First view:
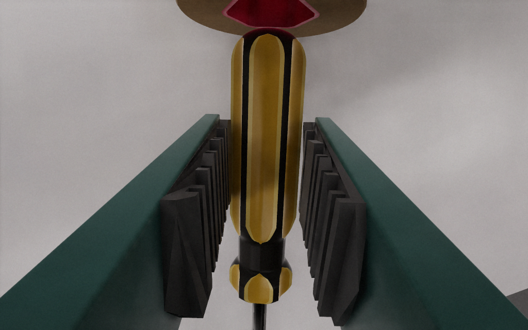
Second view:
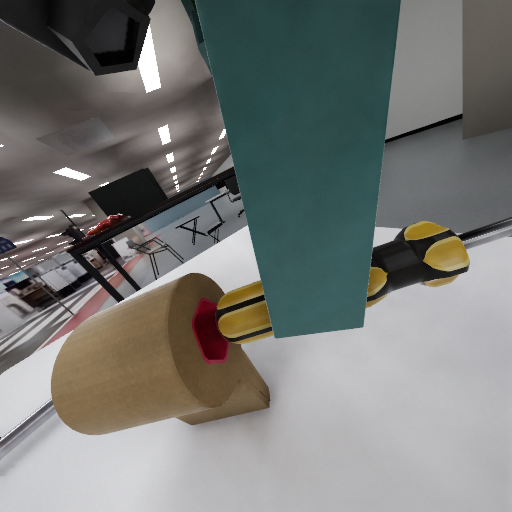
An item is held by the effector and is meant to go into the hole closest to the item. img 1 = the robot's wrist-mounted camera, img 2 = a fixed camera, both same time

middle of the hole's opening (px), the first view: x=270, y=14
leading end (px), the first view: x=269, y=29
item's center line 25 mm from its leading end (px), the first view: x=266, y=123
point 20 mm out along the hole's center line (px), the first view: x=267, y=89
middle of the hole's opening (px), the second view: x=213, y=329
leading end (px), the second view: x=220, y=322
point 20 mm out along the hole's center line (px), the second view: x=258, y=314
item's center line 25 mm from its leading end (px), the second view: x=279, y=302
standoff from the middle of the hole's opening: 0.0045 m
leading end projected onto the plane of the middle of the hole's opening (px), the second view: x=210, y=325
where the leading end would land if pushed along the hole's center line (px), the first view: x=270, y=11
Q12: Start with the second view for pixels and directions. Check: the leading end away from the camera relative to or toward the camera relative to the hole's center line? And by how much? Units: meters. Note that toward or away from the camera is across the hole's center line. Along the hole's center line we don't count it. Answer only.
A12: 0.0013 m toward
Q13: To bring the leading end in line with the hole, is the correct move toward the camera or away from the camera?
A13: away
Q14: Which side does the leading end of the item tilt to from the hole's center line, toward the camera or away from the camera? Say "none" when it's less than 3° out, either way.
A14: none
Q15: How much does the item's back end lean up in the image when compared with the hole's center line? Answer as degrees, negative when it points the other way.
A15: -1
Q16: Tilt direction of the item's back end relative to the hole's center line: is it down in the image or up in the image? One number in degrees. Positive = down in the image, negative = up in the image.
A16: 1
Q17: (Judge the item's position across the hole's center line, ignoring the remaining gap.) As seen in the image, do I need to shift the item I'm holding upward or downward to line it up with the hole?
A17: downward
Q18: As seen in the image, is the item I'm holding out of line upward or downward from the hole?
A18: upward
